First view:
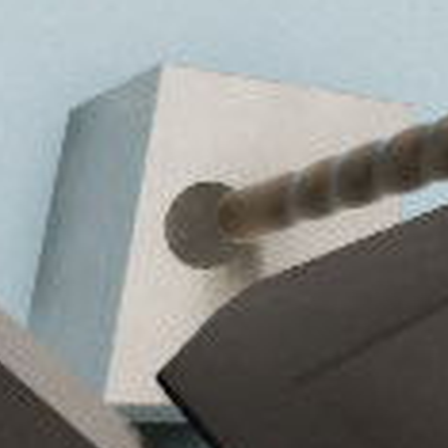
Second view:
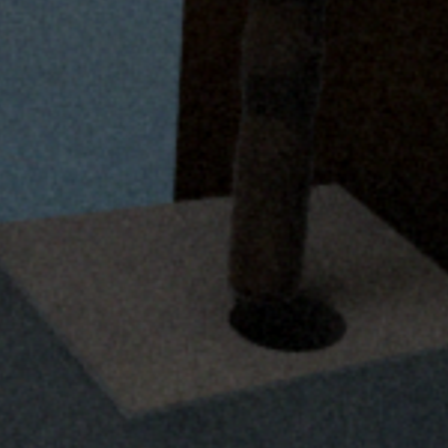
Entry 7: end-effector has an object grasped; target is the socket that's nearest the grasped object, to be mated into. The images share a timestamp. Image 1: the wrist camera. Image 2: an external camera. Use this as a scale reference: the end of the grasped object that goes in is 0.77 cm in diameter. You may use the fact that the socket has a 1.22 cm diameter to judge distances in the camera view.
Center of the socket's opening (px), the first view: (208,224)
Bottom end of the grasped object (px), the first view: (241,215)
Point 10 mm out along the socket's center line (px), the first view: (240,213)
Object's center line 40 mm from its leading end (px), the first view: (385,168)
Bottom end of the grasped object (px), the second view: (263,289)
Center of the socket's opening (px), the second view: (288,322)
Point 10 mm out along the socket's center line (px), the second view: (295,238)
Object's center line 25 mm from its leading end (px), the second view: (282,62)
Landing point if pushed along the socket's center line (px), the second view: (262,308)
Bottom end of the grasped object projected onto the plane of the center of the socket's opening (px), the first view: (233,218)
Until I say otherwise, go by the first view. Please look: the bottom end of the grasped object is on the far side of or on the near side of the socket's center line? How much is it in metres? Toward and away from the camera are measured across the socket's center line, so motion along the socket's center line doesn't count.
Far side, 0.0036 m
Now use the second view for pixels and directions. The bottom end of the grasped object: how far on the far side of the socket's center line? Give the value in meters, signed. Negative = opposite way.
0.0023
